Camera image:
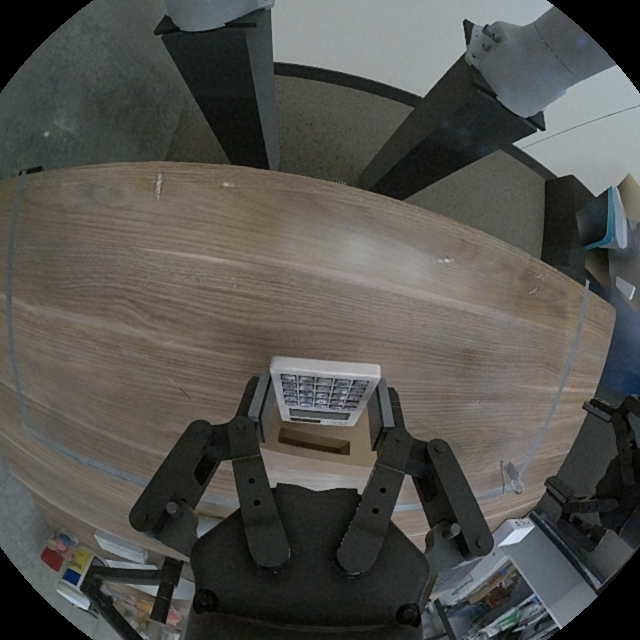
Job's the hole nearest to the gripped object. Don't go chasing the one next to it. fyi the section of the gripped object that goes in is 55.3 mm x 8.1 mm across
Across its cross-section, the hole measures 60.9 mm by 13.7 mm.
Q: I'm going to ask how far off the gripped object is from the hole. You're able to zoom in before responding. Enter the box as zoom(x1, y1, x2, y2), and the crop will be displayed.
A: zoom(220, 310, 450, 540)
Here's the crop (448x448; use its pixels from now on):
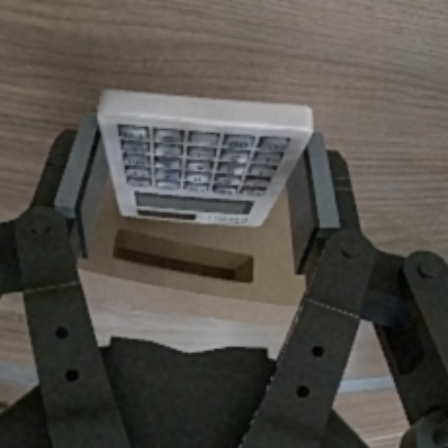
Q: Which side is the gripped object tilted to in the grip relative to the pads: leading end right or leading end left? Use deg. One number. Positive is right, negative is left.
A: 0
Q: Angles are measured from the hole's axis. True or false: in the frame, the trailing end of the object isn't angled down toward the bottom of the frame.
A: False
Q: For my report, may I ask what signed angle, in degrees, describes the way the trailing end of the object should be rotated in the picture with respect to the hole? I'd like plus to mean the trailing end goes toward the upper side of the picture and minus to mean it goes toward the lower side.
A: +7°
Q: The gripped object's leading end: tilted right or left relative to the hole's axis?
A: right
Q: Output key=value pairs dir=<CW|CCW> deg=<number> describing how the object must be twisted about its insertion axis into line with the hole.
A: dir=CW deg=2
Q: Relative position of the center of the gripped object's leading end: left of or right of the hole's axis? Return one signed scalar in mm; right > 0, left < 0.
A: -4.3
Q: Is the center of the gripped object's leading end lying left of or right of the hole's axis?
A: left
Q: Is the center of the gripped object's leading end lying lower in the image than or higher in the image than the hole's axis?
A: higher
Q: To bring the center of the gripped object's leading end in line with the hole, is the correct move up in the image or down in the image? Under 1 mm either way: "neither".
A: down
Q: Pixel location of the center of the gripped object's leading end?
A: (191, 213)
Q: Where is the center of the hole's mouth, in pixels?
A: (186, 258)
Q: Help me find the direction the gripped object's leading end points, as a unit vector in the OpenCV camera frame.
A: [-0.05, 0.62, 0.79]
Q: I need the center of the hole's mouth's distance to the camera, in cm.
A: 22.5 cm
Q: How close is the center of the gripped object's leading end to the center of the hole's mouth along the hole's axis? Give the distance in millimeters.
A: 20.0 mm
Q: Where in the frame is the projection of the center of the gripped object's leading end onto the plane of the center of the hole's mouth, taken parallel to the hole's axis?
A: (176, 231)
